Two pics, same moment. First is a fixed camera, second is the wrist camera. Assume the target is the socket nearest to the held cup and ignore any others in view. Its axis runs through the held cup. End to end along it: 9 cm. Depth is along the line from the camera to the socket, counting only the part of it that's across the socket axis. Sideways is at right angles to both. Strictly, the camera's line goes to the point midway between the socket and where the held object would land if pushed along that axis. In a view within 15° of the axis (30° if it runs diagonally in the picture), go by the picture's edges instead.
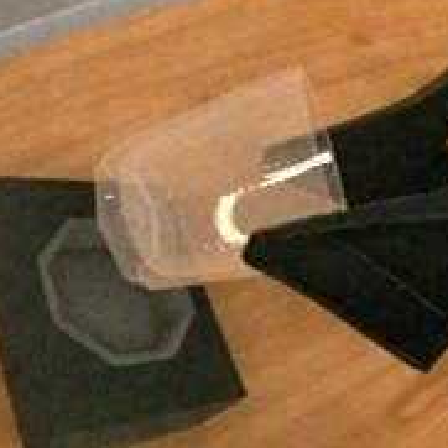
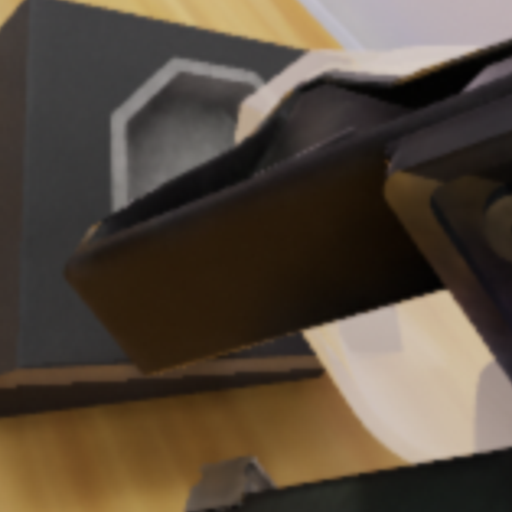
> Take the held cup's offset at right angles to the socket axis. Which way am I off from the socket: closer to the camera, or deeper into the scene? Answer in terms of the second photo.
Deeper into the scene.
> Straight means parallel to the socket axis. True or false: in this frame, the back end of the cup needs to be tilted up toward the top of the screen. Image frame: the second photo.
True
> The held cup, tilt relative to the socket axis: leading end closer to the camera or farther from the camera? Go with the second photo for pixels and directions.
Farther
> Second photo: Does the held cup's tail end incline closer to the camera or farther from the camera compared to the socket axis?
Closer
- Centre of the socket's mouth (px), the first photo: [119, 286]
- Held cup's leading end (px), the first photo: [131, 217]
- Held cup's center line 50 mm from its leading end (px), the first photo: [236, 187]
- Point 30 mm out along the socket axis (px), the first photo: [150, 251]
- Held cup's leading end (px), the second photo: [330, 160]
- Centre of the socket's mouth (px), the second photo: [225, 179]
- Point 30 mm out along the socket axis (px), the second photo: [284, 147]
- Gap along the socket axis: 25 mm
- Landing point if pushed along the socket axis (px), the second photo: [280, 184]
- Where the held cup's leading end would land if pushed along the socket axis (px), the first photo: [107, 247]
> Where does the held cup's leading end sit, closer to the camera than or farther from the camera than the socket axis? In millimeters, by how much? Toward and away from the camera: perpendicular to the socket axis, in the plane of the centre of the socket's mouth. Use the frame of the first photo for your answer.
Farther, 14 mm
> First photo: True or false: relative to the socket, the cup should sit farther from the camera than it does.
False
